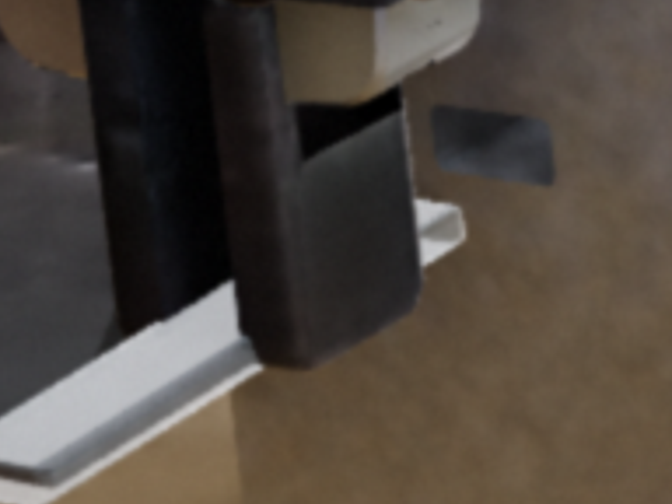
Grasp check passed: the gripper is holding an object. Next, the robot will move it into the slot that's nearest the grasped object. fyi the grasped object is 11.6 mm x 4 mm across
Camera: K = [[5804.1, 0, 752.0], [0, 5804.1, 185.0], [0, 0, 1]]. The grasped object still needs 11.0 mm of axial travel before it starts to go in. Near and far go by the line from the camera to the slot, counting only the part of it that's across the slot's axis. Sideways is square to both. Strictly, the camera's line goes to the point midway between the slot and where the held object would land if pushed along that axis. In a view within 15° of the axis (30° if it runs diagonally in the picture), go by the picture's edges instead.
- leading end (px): [418, 215]
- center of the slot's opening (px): [492, 145]
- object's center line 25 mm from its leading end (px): [271, 306]
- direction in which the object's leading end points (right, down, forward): [0.52, -0.35, 0.78]
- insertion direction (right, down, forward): [0.53, -0.33, 0.78]
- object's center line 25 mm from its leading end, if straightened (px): [268, 302]
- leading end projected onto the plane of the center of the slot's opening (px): [480, 179]
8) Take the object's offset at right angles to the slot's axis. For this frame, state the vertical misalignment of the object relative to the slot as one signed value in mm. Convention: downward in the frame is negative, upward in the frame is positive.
-2.4 mm
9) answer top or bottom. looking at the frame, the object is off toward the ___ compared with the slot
bottom
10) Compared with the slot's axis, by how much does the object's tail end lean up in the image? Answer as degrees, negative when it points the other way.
-1
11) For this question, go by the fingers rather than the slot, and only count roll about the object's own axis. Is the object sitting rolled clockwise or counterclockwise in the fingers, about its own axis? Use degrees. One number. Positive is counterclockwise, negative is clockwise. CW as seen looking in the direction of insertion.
-1
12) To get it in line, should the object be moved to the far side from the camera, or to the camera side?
To the camera side, 3.6 mm.
